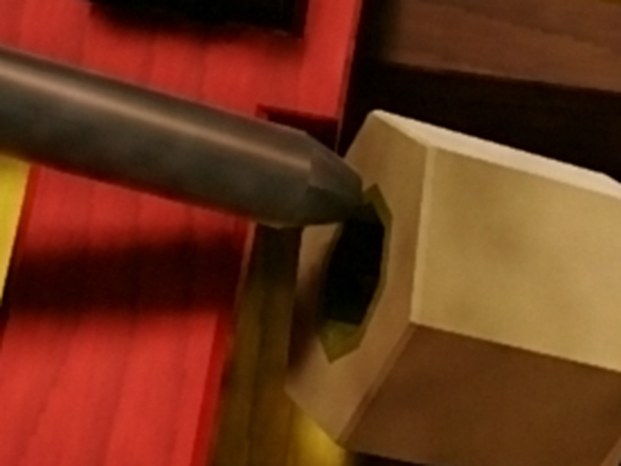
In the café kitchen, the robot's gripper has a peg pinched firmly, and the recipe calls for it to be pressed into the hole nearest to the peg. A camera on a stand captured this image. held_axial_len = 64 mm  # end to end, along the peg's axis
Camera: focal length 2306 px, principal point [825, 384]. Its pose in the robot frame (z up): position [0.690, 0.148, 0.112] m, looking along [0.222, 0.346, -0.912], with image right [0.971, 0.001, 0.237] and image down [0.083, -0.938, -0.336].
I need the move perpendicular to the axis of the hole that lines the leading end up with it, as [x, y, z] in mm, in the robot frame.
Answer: [-1.1, -4.9, -2.7]
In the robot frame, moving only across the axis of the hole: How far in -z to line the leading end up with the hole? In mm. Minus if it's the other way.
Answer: 2.7
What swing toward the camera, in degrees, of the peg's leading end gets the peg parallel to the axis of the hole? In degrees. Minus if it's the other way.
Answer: 1
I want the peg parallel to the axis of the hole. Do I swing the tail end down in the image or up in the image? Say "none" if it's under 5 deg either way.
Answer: none
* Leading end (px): [352, 196]
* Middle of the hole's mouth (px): [352, 273]
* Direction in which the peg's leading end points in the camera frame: [0.81, 0.21, 0.55]
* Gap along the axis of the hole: 1.7 mm
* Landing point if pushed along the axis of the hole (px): [373, 202]
